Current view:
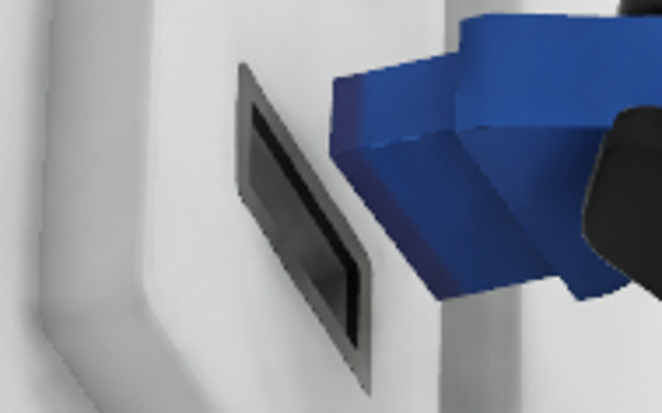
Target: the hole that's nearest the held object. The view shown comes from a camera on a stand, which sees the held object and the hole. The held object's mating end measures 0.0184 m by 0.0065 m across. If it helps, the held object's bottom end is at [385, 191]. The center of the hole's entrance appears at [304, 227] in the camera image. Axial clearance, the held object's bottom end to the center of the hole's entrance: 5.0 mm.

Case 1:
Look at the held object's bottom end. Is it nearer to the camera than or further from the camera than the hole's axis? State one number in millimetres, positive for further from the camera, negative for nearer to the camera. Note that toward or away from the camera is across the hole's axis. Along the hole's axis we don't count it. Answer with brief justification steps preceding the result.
Leading end at [385, 191], hole at [304, 227]
Gap along the axis ≈ 5.0 mm
Pushed straight in, it lands at [316, 207]
Its miss has a component of 16.0 px further from the camera
Scale that way ≈ 4.56 px/mm
Offset = 16.0 / 4.56 = 3.5 mm
=> +3.5
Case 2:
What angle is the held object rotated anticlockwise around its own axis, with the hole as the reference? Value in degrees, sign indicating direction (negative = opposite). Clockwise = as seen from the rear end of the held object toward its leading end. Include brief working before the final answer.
Across its leading end, its midline runs from [383, 230] to [386, 152]
Matched to the hole, that would run from [382, 229] to [388, 153]
So it's rolled about 4° anticlockwise
=> +4
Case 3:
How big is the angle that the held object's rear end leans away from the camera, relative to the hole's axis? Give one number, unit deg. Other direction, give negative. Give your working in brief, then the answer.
Leading end at [385, 191]
10 mm back along its center line: [522, 161]
If it were straight, that would be at [523, 157]
The difference has a component of 2.1 px nearer to the camera
At about 4.21 px/mm, that's 2.1 / 4.21 = 0.5 mm
Its rear end leans asin(0.5 / 10) = 3° that way, so its leading end points further from the camera
=> -3
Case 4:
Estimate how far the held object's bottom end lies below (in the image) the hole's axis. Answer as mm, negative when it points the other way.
-1.1
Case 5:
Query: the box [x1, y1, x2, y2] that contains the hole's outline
[247, 96, 360, 355]
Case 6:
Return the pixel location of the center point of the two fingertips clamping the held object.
[596, 125]
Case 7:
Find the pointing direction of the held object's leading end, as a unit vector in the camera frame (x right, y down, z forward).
[-0.93, 0.19, 0.30]
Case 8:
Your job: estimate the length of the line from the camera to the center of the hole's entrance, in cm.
57.8 cm
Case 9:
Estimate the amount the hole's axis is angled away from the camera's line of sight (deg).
72°
